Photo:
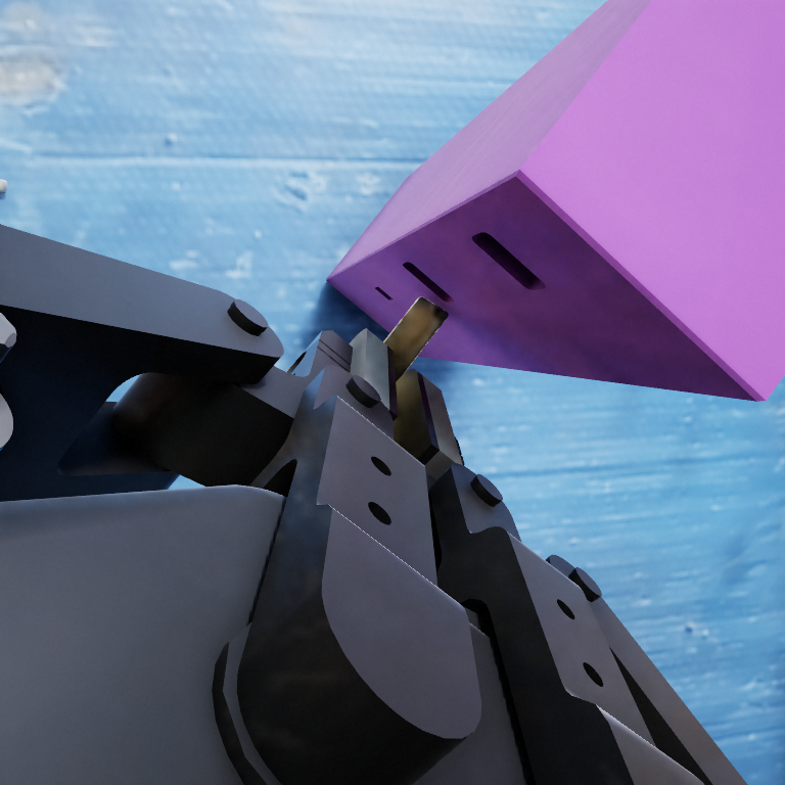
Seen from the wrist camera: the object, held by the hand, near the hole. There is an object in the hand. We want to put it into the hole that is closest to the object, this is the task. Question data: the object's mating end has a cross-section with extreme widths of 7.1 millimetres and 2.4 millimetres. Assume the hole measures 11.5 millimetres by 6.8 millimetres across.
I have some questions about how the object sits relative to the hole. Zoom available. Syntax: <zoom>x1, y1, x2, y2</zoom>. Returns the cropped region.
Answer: <zoom>320, 220, 480, 380</zoom>
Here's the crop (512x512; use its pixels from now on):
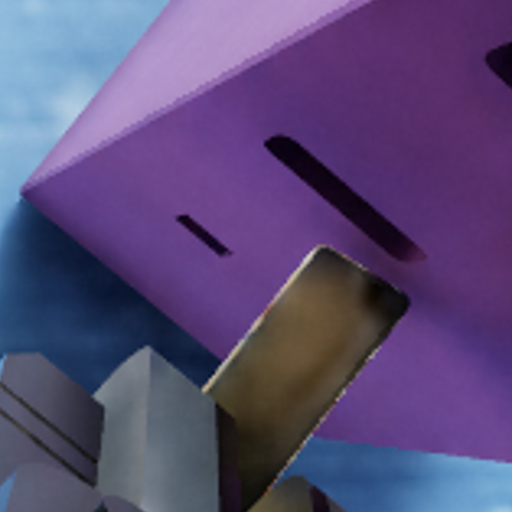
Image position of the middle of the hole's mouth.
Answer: [344, 200]
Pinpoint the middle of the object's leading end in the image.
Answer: [370, 266]
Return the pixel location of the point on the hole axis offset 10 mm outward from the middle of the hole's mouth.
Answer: [242, 331]
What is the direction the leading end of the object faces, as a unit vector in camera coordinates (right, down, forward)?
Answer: [0.61, -0.79, 0.08]
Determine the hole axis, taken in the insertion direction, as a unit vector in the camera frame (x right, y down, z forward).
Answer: [0.61, -0.79, 0.07]
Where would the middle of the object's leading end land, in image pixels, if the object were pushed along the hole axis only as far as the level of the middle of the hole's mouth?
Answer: [375, 260]
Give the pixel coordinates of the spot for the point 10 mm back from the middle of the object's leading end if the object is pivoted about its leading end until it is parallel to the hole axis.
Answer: [273, 390]
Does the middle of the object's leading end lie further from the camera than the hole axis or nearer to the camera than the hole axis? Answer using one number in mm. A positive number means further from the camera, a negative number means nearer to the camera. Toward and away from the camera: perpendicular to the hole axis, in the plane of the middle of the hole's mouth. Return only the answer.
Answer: 8
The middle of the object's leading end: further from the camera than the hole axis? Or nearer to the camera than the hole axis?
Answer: Further
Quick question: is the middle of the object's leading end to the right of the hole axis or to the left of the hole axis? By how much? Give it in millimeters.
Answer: 4 mm right
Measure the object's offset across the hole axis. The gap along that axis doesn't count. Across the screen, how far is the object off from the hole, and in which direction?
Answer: 4 mm to the right
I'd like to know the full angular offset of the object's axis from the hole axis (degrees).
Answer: 0.5
